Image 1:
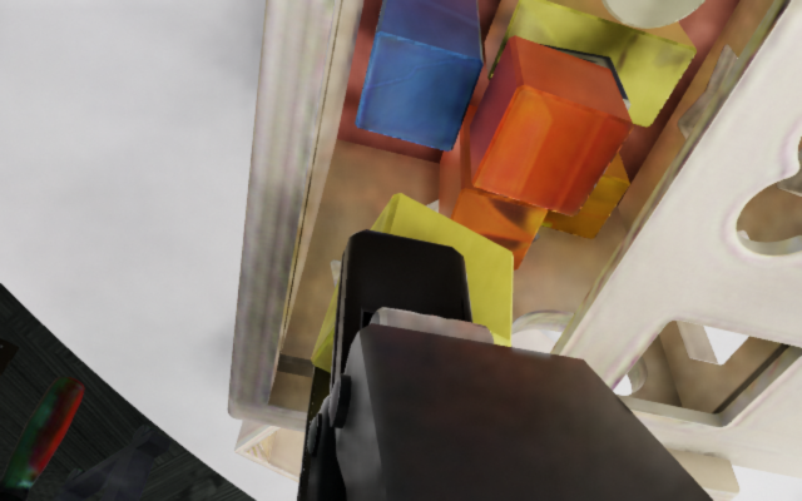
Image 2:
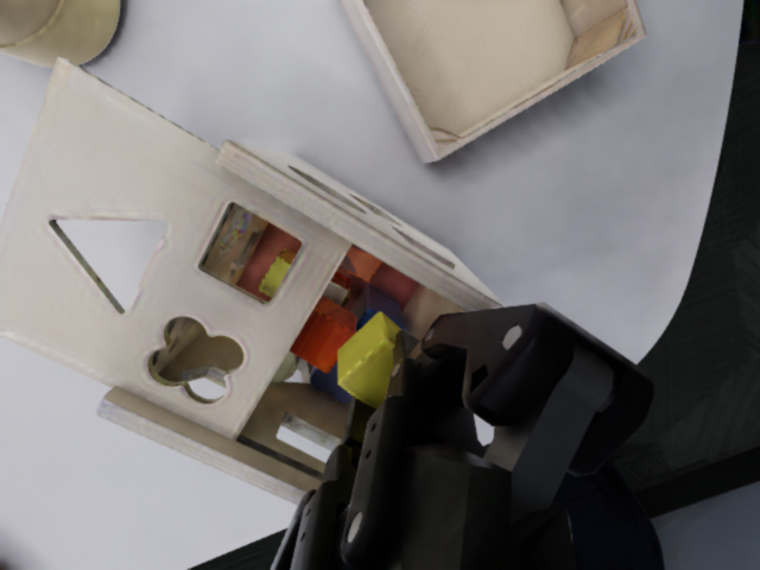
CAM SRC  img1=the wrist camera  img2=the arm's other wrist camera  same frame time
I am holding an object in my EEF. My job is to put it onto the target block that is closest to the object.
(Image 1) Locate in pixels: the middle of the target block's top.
(416, 96)

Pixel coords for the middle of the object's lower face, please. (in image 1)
(423, 264)

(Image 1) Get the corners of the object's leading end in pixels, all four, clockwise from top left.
(397, 187), (516, 252), (446, 329), (338, 276)

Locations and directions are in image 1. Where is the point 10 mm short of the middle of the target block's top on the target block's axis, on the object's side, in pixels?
(414, 115)

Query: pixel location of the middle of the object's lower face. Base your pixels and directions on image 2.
(379, 349)

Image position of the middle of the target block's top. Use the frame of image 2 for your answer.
(375, 338)

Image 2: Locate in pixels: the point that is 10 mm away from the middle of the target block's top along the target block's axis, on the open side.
(375, 345)

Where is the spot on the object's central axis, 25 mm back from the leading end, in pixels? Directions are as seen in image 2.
(385, 377)

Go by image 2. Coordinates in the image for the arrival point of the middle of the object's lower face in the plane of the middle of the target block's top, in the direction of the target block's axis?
(377, 313)

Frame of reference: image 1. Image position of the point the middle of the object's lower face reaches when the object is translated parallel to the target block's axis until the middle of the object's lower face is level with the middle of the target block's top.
(429, 148)

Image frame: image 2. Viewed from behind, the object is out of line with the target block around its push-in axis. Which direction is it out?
Clockwise

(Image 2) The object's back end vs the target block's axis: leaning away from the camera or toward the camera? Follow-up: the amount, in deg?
away, 4 degrees

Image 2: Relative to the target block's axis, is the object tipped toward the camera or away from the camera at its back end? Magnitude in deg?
away, 4 degrees

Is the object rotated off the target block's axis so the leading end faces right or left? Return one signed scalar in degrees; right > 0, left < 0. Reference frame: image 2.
-4

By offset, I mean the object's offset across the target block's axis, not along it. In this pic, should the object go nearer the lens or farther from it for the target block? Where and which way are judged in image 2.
Farther

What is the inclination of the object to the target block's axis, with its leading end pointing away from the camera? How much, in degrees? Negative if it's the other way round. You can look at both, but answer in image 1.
+2
